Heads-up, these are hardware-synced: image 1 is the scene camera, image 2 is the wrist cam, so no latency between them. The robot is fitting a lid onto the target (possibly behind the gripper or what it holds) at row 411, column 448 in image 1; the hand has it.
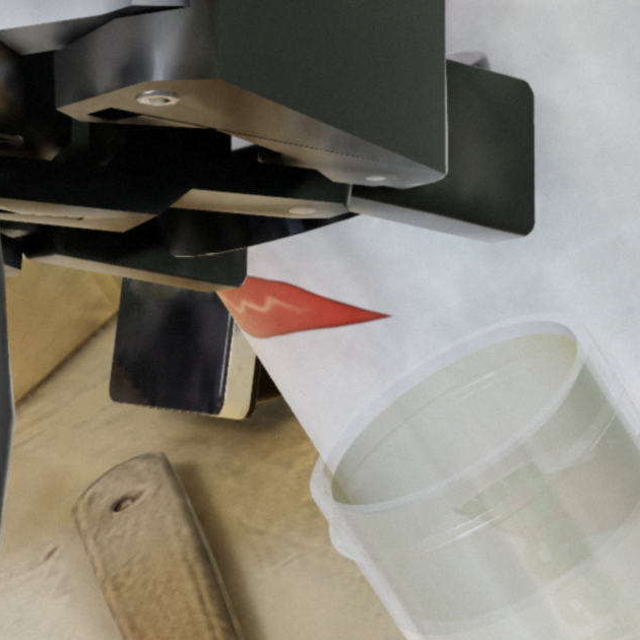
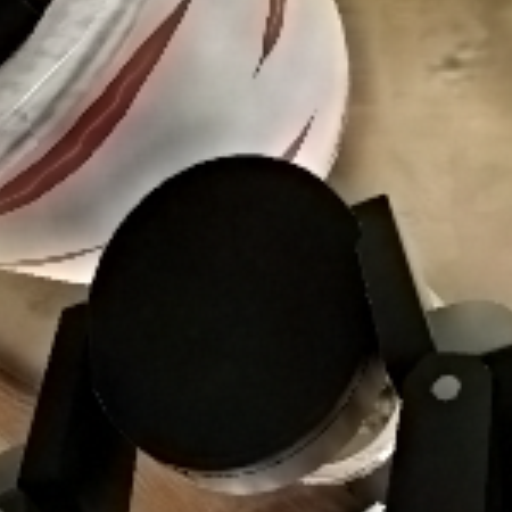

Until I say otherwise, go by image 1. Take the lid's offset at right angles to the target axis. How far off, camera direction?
2 mm too far from the camera.

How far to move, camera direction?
2 mm toward the camera.

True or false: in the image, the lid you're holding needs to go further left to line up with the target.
True

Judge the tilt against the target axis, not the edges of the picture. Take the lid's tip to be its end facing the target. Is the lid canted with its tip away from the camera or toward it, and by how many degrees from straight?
Tip toward the camera, 10.3°

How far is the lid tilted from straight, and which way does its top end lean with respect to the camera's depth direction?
10.3 degrees, top end away from the camera

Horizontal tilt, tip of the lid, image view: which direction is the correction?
Right
